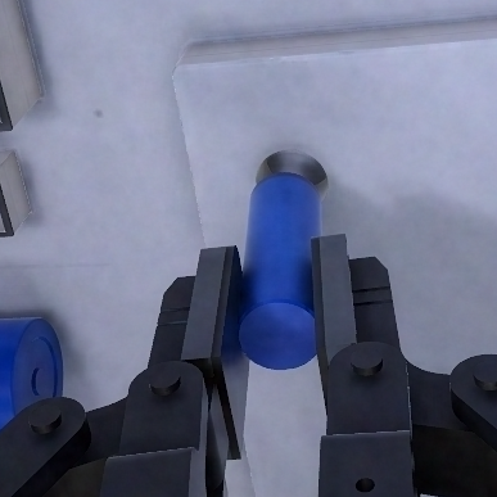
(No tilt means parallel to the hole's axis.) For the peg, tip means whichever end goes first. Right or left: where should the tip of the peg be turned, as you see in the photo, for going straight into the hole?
right
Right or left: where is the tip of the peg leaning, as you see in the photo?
left
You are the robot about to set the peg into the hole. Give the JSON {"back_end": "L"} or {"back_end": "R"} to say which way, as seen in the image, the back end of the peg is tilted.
{"back_end": "R"}
